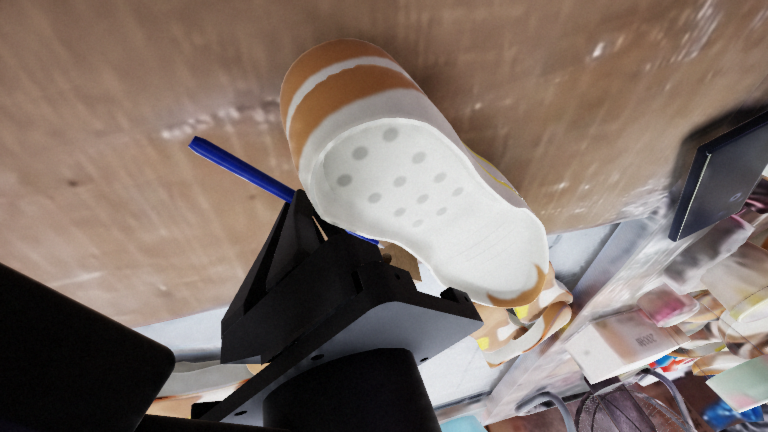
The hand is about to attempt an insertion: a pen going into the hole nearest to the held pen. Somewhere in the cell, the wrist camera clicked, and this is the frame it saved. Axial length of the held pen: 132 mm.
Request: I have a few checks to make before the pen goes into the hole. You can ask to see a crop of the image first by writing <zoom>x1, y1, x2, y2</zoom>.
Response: <zoom>330, 200, 430, 300</zoom>
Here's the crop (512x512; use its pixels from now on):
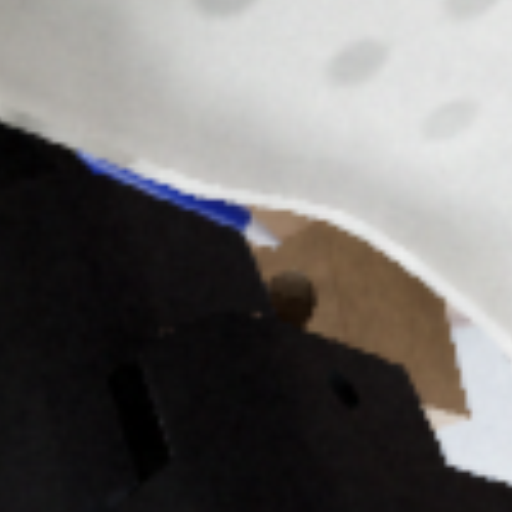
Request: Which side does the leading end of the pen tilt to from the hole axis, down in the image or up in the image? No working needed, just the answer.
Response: down
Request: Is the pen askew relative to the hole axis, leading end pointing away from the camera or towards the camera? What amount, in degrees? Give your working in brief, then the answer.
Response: Leading end at (276, 243)
10 mm back along its center line: (227, 216)
If it were straight, that would be at (236, 228)
The difference has a component of 14.1 px away from the camera
At about 5.92 px/mm, that's 14.1 / 5.92 = 2.4 mm
Its back end leans asin(2.4 / 10) = 14° that way, so its leading end points towards the camera
Answer: 14° towards
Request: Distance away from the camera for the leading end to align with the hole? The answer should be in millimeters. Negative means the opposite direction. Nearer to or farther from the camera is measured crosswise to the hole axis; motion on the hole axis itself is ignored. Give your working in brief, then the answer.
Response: Leading end at (276, 243), hole at (287, 302)
Gap along the axis ≈ 15.6 mm
Pushed straight in, it lands at (333, 264)
Its miss has a component of 31.3 px towards the camera
Scale that way ≈ 5.64 px/mm
Offset = 31.3 / 5.64 = 5.5 mm
Answer: 5.5
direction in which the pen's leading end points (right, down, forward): [0.67, 0.43, 0.61]
